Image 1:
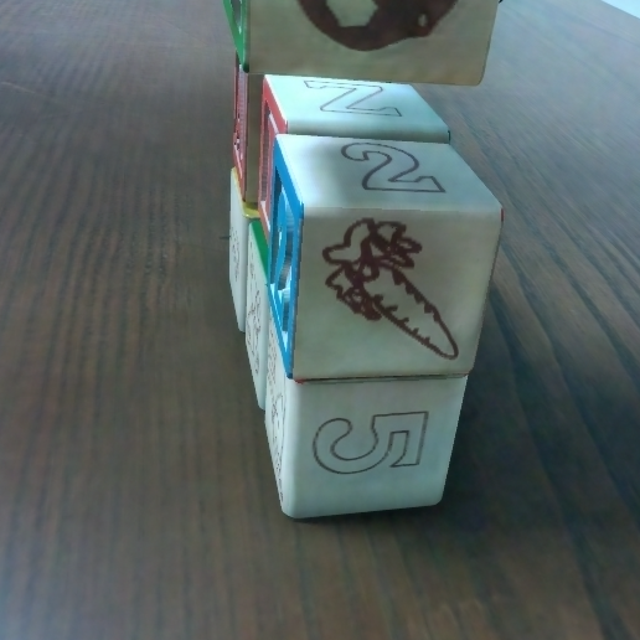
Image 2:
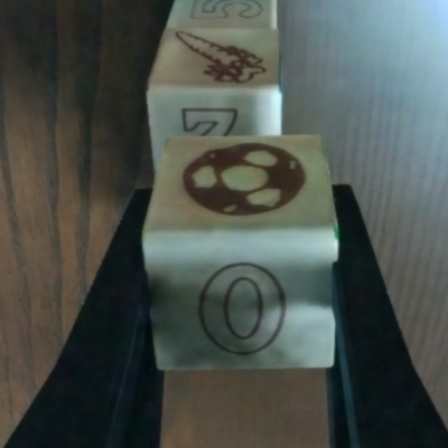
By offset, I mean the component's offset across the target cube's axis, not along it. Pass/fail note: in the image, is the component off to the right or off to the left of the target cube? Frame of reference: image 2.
Off to the right
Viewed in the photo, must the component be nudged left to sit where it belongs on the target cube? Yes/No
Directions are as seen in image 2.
Yes
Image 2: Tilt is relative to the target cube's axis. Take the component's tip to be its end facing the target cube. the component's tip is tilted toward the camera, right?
no
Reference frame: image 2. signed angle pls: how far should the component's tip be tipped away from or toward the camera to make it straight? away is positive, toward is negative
-5°
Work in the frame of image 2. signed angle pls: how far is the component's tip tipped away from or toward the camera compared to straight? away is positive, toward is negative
+5°
